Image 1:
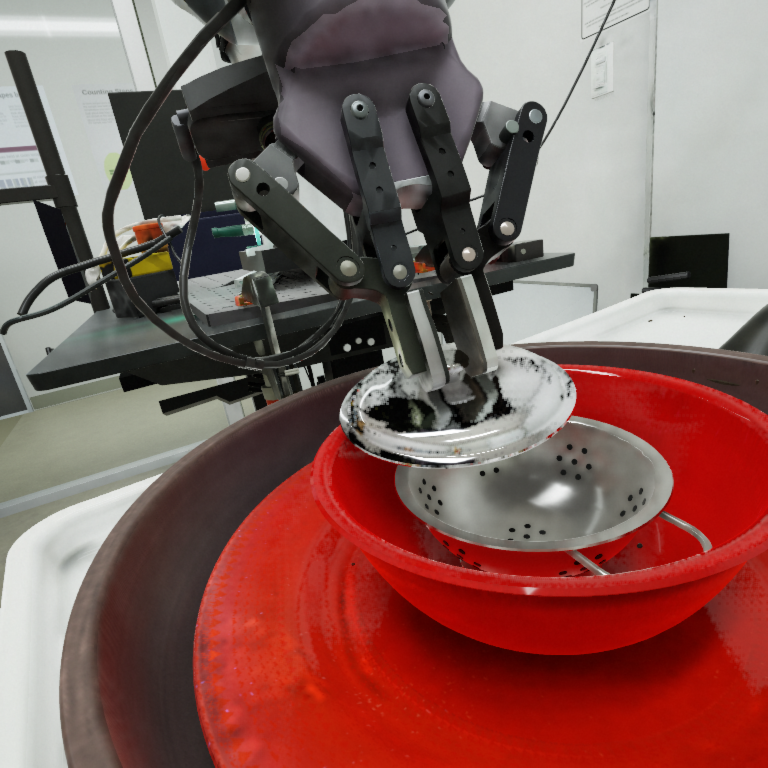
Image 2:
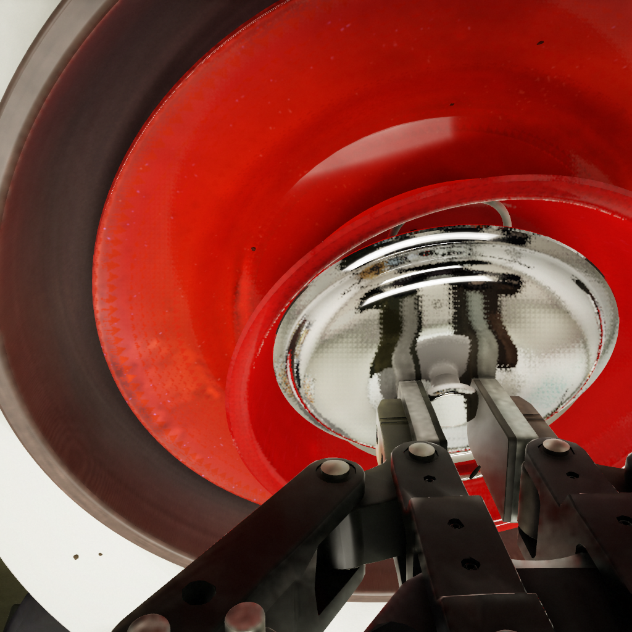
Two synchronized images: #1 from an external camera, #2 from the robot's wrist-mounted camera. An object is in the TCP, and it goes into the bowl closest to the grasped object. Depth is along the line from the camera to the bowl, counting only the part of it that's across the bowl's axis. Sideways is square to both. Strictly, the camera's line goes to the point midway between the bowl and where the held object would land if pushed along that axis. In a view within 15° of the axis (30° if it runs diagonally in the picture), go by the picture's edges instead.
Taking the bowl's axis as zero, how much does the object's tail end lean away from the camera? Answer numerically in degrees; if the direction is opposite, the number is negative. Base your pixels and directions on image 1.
-9
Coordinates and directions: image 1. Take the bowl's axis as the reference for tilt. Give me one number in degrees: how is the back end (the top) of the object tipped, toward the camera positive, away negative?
+9°
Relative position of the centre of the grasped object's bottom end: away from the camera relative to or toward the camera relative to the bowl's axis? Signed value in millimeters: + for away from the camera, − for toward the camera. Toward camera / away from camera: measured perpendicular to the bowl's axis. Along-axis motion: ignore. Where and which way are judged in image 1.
+20.7
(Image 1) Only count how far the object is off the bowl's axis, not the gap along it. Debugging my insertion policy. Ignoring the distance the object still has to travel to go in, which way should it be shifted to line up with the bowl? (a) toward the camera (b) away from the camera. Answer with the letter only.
a
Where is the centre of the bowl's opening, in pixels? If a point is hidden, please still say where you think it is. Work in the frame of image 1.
(524, 432)
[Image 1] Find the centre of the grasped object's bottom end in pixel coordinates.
(452, 396)
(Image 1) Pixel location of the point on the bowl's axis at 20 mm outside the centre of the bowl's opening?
(521, 382)
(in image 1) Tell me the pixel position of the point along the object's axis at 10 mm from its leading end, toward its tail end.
(450, 375)
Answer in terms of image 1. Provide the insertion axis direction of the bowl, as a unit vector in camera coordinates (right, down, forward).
[0.15, 0.94, 0.32]
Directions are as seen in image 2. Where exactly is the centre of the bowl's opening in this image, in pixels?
(471, 404)
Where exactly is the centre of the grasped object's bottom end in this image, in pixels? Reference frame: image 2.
(440, 358)
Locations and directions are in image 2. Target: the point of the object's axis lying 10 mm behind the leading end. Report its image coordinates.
(445, 386)
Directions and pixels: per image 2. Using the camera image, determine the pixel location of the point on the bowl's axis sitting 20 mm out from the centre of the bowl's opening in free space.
(489, 451)
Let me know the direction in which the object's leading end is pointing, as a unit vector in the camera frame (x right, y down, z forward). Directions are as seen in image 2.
[-0.01, -0.72, 0.70]
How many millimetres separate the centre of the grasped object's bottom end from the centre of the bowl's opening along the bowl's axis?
8.8 mm
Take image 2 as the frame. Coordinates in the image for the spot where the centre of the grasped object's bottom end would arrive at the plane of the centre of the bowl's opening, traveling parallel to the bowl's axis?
(433, 339)
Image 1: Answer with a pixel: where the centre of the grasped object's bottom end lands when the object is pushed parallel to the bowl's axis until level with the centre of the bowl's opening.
(455, 415)
